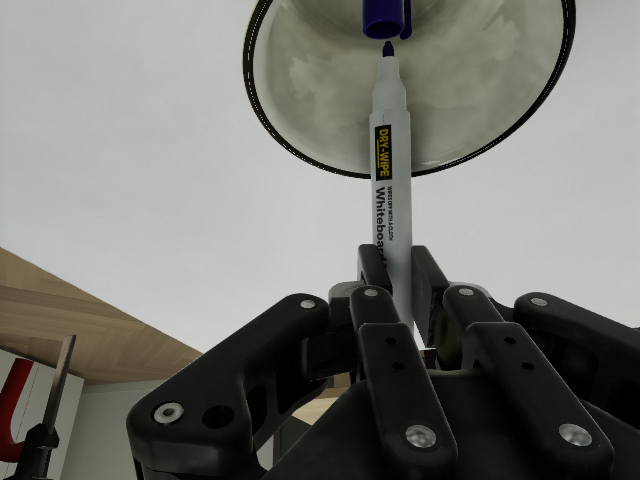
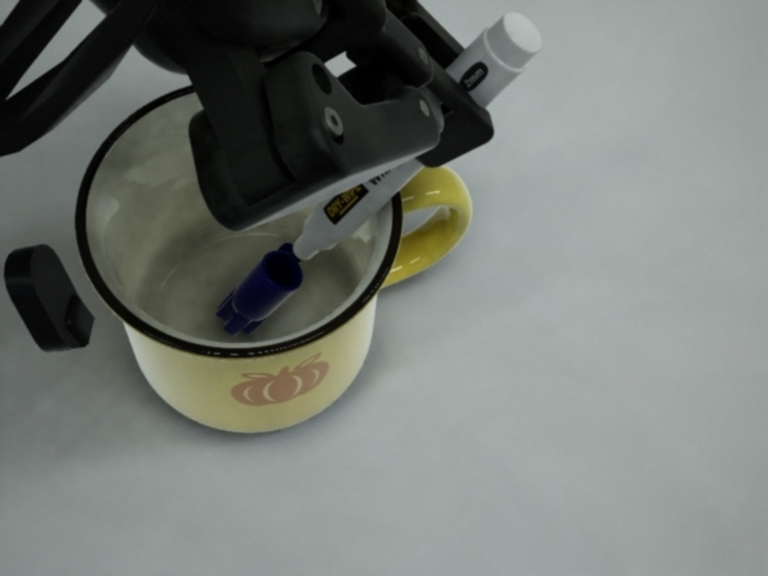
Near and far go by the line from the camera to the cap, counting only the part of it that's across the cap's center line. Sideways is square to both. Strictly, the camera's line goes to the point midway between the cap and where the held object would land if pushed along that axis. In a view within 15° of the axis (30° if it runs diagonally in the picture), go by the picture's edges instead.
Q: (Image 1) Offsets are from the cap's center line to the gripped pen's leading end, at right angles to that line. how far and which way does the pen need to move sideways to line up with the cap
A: 1.6 mm left

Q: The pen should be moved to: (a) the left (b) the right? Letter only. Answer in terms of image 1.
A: a

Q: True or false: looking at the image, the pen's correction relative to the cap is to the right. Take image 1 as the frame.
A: False

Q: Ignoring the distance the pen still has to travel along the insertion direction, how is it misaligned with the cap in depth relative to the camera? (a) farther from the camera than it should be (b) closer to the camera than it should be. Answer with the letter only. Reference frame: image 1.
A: a

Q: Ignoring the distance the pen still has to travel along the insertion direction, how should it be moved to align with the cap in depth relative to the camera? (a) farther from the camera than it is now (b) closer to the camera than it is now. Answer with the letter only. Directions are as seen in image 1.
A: b
